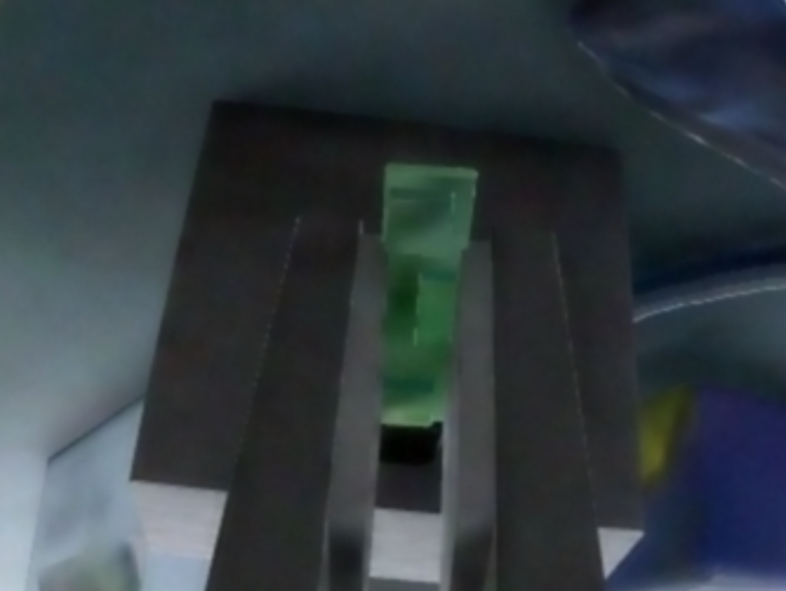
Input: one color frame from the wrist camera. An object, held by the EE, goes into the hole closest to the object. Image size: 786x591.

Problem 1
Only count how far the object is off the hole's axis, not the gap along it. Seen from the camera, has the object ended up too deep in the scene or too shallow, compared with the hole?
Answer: Too shallow
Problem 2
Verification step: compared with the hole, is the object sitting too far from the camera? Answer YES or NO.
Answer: NO
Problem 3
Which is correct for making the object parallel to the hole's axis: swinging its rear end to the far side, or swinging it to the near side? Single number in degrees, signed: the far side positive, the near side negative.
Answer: -8
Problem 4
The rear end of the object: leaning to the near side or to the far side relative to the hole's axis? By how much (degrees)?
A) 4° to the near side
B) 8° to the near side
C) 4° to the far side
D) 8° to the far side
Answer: D
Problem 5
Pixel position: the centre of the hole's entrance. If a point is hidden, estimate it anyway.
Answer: [402, 446]
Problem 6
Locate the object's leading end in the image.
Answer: [411, 421]
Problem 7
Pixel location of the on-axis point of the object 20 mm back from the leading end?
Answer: [420, 314]
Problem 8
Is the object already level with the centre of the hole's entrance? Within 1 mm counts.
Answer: no
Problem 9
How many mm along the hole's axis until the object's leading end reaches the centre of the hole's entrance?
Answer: 14 mm
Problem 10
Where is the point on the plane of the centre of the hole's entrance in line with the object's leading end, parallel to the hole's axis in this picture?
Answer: [400, 468]
